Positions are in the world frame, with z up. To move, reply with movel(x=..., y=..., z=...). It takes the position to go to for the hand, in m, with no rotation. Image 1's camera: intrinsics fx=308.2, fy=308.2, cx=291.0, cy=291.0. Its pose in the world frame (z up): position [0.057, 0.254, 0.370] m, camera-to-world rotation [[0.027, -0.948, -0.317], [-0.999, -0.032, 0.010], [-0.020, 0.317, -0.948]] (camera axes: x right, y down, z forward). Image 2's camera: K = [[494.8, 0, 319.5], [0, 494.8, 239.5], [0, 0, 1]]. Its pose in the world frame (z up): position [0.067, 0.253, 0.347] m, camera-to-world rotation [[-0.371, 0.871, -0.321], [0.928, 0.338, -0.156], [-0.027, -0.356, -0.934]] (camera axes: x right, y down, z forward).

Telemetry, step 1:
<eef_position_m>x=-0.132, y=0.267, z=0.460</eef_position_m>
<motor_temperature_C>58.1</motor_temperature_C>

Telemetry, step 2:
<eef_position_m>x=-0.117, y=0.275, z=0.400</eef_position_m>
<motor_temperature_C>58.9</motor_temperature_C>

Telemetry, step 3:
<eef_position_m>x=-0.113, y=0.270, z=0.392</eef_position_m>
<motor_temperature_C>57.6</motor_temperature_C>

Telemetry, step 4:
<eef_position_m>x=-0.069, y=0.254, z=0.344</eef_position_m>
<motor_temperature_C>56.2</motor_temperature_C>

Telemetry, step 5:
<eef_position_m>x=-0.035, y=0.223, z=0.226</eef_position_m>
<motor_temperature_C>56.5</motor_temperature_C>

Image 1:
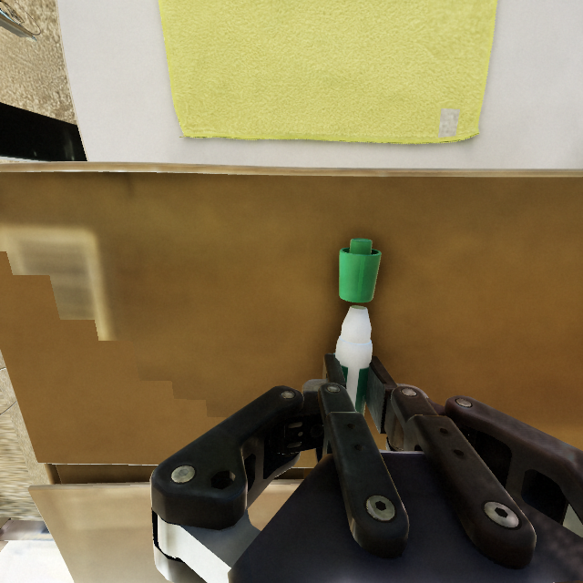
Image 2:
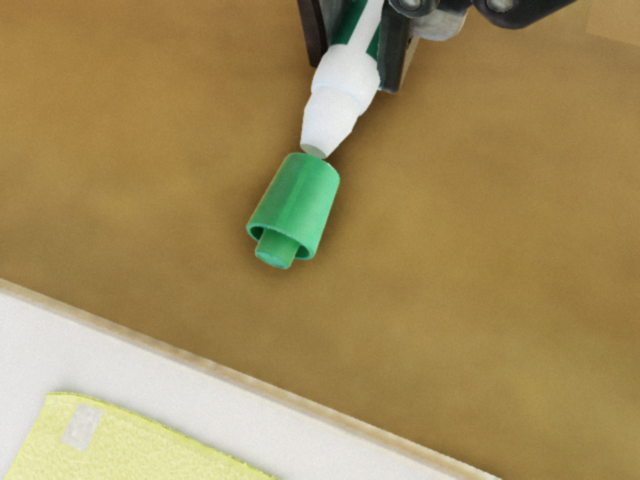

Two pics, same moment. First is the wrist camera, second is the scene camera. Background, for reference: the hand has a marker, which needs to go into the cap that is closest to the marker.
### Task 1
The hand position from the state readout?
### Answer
x=-0.035, y=0.223, z=0.226
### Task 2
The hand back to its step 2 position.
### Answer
movel(x=-0.117, y=0.275, z=0.400)
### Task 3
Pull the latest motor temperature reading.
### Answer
56.5 C
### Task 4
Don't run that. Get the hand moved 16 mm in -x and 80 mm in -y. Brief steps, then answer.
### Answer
Now at x=-0.035, y=0.223, z=0.226
Move by x=-0.016, y=-0.080, z=0.000
x: -0.035 - 0.016 = -0.051
y: 0.223 - 0.080 = 0.143
z: 0.226 + 0.000 = 0.226
So: movel(x=-0.051, y=0.143, z=0.226)
